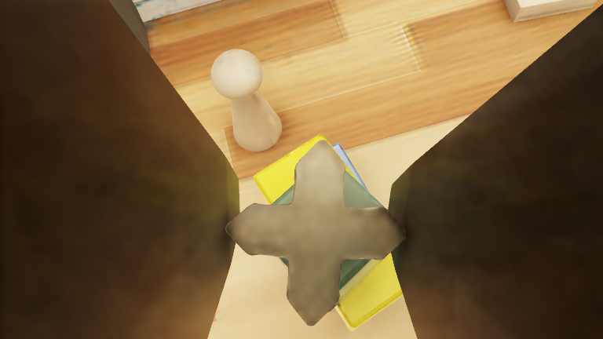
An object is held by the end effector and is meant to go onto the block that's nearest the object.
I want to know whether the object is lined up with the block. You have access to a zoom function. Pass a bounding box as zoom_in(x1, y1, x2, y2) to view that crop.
zoom_in(150, 29, 460, 339)
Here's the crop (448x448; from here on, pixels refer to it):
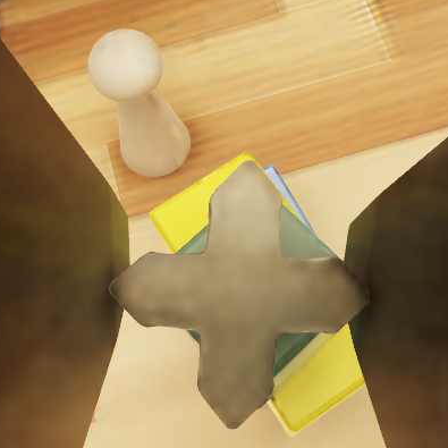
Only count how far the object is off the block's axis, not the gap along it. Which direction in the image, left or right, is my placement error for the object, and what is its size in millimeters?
Left, 3.1 mm
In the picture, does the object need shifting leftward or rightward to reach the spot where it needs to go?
It needs shifting rightward.
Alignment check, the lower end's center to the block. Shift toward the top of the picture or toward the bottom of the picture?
Up
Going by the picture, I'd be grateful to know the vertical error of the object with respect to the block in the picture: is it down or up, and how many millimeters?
Down, 4.0 mm
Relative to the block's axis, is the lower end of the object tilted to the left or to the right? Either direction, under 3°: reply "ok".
Left
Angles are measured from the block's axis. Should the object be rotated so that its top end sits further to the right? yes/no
no
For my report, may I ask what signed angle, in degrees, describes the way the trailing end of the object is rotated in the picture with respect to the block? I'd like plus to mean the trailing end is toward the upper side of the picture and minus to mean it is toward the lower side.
-15.1°
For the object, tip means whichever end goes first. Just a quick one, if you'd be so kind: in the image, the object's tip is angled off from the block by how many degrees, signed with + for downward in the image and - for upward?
-15.1°
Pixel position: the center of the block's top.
(253, 282)
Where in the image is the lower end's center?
(232, 287)
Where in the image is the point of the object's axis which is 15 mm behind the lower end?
(236, 289)
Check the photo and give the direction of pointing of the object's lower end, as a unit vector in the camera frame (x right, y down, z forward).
[-0.02, 0.10, 0.99]
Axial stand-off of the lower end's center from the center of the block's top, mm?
Hard to tell when looking along the axis: probably 5 to 18 mm. A side view would settle it.
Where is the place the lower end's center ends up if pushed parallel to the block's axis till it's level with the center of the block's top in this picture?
(236, 304)
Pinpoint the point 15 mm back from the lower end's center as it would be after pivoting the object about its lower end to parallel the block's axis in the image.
(226, 261)
